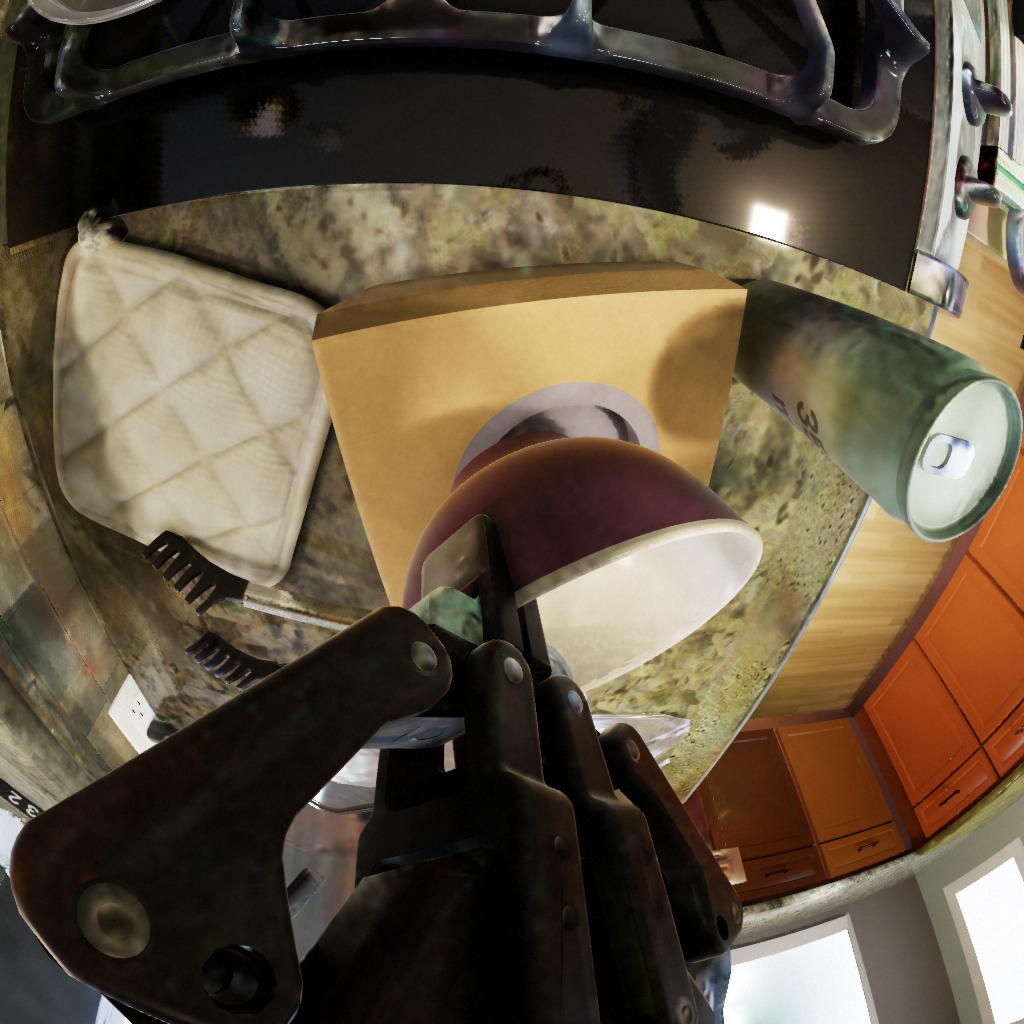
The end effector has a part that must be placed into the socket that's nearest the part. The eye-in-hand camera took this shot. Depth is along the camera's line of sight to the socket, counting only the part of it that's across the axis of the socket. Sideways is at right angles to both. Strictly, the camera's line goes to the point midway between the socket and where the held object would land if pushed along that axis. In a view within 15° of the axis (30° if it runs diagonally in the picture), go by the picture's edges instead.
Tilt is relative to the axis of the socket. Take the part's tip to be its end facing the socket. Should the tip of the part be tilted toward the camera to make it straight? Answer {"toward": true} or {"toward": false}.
{"toward": false}
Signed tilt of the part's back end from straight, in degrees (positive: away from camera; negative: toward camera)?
+14°
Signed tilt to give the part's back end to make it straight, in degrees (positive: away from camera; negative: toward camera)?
-14°
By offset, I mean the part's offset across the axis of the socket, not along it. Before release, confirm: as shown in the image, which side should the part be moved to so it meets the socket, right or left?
Right
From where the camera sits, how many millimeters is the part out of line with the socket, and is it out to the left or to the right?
14.6 mm, to the left
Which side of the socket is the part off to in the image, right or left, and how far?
Left, 14.6 mm
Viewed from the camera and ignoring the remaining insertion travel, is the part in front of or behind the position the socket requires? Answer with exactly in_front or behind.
in_front
